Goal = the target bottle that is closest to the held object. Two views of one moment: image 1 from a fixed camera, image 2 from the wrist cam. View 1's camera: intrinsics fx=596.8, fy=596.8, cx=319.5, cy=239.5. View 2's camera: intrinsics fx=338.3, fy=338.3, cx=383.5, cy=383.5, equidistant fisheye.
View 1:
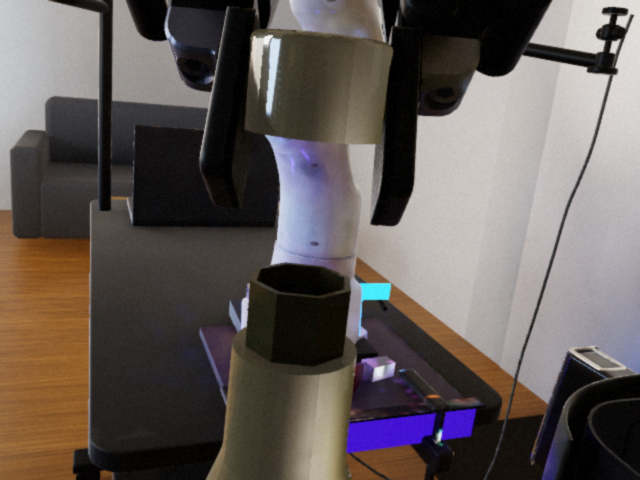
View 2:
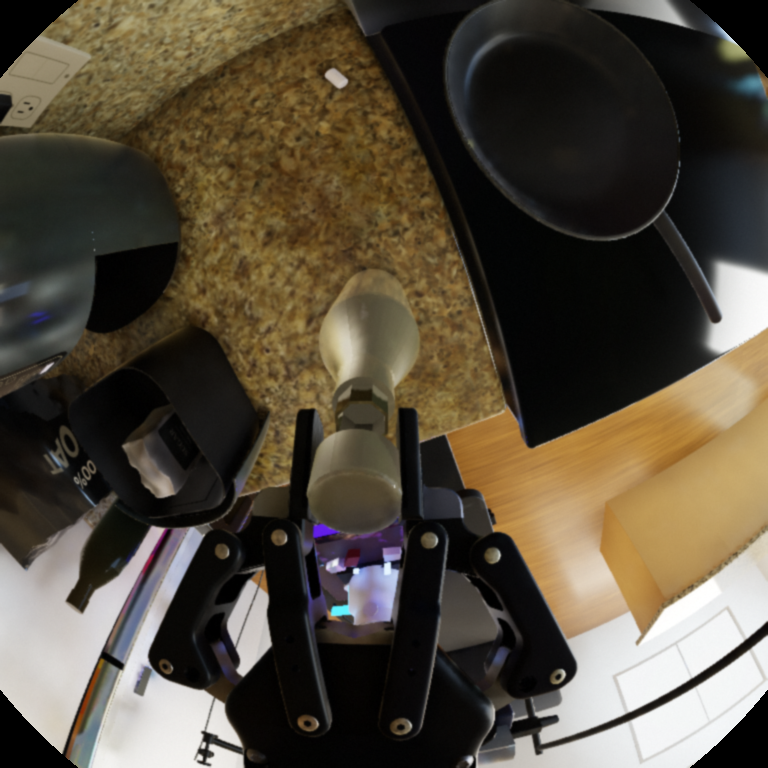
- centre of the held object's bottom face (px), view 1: [313, 133]
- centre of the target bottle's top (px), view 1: [301, 278]
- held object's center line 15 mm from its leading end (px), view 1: [320, 61]
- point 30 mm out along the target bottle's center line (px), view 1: [314, 154]
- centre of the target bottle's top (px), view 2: [361, 424]
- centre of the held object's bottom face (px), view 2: [357, 465]
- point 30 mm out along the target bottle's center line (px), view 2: [358, 467]
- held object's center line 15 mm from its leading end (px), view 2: [355, 495]
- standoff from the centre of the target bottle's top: 34.9 mm
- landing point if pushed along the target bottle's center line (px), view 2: [362, 414]
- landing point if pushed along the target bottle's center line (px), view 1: [298, 285]

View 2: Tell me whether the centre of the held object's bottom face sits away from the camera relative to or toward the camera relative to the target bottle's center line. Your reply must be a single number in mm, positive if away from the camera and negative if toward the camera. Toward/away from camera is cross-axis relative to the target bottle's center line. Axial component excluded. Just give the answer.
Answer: -5.1

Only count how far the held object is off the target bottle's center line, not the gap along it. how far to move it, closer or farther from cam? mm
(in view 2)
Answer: farther, 5.1 mm

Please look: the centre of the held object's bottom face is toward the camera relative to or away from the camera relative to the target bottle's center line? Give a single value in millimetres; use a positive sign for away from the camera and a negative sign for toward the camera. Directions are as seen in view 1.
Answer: -5.0

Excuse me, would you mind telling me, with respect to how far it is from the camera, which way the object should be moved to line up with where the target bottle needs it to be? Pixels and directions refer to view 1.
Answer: Farther from the camera
